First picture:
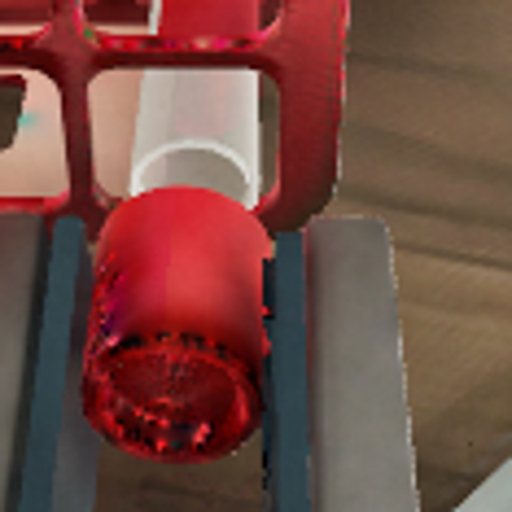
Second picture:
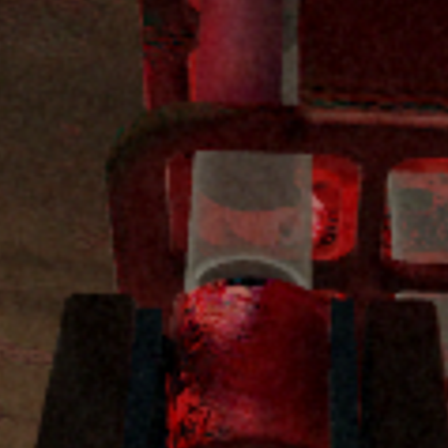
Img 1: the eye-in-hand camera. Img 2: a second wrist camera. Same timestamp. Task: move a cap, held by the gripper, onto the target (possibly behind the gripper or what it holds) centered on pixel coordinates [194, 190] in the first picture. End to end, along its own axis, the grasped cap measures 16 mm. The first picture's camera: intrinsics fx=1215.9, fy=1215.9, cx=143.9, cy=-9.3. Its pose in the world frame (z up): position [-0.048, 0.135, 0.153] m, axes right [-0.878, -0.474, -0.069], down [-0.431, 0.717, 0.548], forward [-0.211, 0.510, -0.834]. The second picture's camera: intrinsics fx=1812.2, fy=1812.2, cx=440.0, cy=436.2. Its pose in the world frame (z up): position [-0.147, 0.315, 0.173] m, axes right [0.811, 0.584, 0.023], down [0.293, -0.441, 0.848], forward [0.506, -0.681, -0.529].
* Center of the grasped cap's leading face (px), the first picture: [184, 248]
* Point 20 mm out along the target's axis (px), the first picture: [184, 378]
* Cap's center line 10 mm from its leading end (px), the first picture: [177, 340]
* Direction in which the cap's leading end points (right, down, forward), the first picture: [0.08, -0.53, 0.85]
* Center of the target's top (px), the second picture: [247, 292]
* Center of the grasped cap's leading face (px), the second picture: [253, 321]
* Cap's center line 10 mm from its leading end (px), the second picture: [251, 418]
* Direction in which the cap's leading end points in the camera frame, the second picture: [-0.04, -0.86, 0.51]
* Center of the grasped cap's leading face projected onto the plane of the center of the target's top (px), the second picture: [255, 277]
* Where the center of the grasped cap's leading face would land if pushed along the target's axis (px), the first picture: [186, 208]

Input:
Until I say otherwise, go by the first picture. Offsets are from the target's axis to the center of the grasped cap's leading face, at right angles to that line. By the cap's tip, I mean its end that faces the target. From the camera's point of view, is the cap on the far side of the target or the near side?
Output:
The far side

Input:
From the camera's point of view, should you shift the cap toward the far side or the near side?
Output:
The near side

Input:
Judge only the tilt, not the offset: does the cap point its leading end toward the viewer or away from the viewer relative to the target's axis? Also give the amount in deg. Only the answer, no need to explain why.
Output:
1 deg away
